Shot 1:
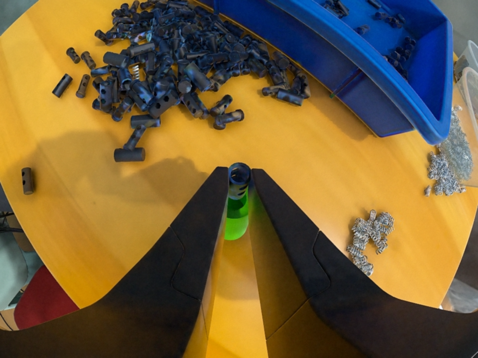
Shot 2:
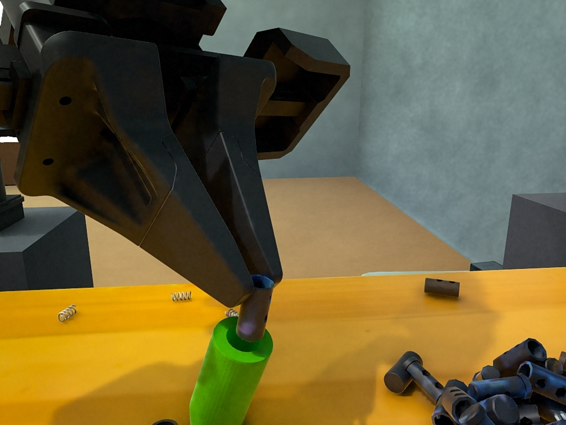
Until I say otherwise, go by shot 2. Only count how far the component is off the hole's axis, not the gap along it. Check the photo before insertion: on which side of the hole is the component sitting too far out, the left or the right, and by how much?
The right, 1.2 mm
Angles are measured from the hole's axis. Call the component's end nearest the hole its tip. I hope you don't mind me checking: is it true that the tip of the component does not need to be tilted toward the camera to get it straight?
Yes
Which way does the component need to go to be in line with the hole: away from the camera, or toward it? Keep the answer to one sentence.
It needs to go away from the camera.
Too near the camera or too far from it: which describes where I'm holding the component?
Too near the camera.
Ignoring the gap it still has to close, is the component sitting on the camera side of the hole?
Yes
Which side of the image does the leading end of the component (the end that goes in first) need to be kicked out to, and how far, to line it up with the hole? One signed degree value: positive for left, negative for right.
8.1°
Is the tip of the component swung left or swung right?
It's swung right.
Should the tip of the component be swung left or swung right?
It should be swung left.
